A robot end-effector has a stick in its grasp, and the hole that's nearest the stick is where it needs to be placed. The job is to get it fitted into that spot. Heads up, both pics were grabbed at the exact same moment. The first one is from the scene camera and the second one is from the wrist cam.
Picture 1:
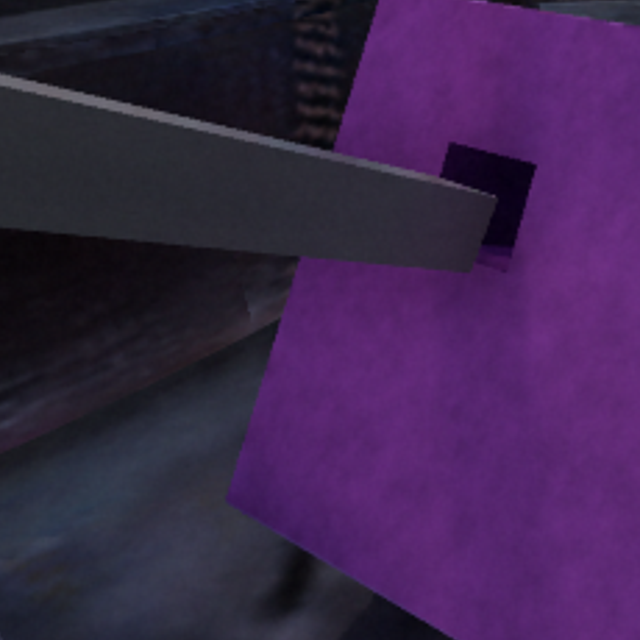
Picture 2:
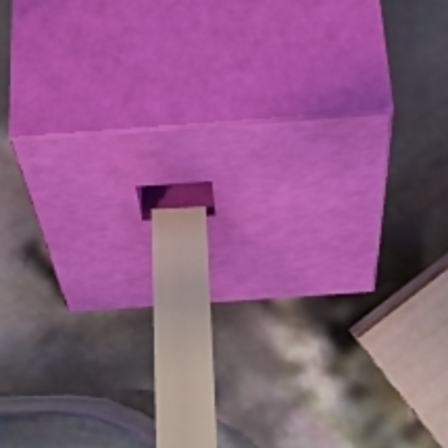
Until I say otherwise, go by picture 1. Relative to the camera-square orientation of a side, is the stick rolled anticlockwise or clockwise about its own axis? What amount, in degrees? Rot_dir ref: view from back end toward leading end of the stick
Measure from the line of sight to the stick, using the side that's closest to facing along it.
8 deg clockwise
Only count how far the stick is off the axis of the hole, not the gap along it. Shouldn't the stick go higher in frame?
Yes
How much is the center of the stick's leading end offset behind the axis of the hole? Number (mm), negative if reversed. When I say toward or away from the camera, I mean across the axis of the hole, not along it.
0.1
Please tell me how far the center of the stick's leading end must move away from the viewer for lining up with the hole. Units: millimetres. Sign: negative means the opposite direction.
-0.1
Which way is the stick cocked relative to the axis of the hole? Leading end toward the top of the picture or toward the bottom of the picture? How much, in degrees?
5 deg down
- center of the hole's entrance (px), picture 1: (477, 205)
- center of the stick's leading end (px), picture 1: (453, 223)
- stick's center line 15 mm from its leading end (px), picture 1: (295, 196)
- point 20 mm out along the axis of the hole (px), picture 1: (259, 185)
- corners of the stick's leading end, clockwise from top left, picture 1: (436, 176), (498, 197), (470, 273), (408, 248)
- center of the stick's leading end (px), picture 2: (179, 221)
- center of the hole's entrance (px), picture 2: (176, 201)
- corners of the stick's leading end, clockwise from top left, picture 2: (151, 209), (205, 206), (207, 233), (154, 235)
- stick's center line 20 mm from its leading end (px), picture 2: (183, 338)
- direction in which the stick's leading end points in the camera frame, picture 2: [-0.02, -0.84, 0.54]
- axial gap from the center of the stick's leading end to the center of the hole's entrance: 2.4 mm
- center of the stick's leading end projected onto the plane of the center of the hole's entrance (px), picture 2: (179, 207)
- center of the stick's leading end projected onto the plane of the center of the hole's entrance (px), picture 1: (473, 224)
